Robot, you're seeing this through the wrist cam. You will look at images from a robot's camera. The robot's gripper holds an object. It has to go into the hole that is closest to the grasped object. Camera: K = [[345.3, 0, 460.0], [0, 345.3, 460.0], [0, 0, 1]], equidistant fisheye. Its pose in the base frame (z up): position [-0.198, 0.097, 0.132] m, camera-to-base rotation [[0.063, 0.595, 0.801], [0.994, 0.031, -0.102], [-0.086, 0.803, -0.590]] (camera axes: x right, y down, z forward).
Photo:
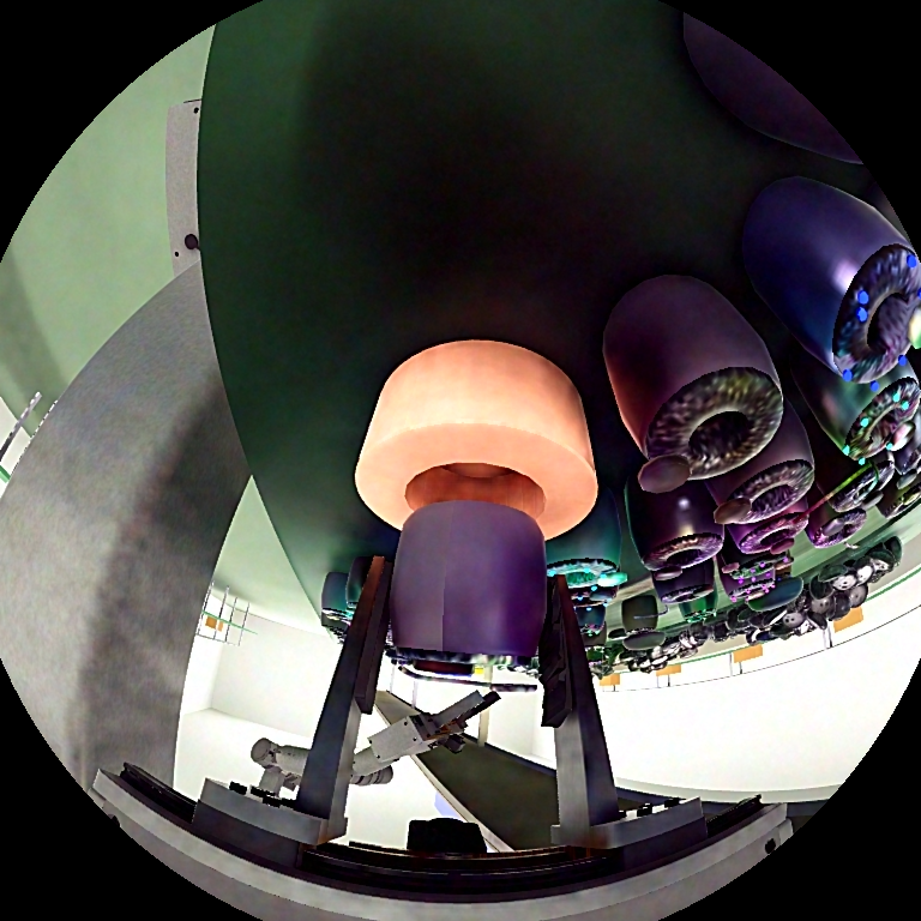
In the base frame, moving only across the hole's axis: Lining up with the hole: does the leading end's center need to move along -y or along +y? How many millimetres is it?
0.0 mm

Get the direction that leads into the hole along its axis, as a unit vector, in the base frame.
[0.00, 0.00, -1.00]

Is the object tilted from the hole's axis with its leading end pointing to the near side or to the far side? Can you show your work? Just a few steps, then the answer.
If it were straight, the object would be seen about 65° from end-on
It's seen about 68° from end-on
Its back end leans 68 - 65 = 3° to the far side, so its leading end points to the near side
Final answer: Near side

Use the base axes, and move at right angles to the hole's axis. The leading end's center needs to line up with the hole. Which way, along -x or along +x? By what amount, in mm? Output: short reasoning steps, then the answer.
Move right ≈ 0.0 mm, along [0.06, 1.00, 0.00]
Move to the far side ≈ -0.6 mm, along [1.00, -0.06, 0.00]
x: 0.0 × 0.06 + -0.6 × 1.0 = -0.6 mm
Final answer: -x, 0.6 mm

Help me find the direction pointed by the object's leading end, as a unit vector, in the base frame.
[-0.05, 0.00, -1.00]

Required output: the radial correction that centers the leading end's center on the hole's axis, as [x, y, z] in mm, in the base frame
[-0.6, 0.0, 0.0]

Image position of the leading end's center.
(473, 530)

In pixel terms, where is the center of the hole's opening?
(475, 504)

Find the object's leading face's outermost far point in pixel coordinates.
(471, 552)

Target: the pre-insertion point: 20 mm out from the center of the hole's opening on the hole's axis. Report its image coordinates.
(471, 554)

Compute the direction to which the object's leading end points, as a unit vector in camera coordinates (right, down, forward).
[0.08, -0.83, 0.55]

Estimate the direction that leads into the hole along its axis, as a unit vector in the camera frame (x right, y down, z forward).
[0.09, -0.80, 0.59]

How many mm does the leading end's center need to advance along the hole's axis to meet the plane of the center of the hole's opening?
10.5 mm

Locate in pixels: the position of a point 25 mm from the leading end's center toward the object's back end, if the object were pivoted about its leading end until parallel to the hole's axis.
(467, 598)

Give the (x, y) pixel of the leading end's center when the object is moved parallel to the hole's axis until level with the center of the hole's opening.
(475, 505)
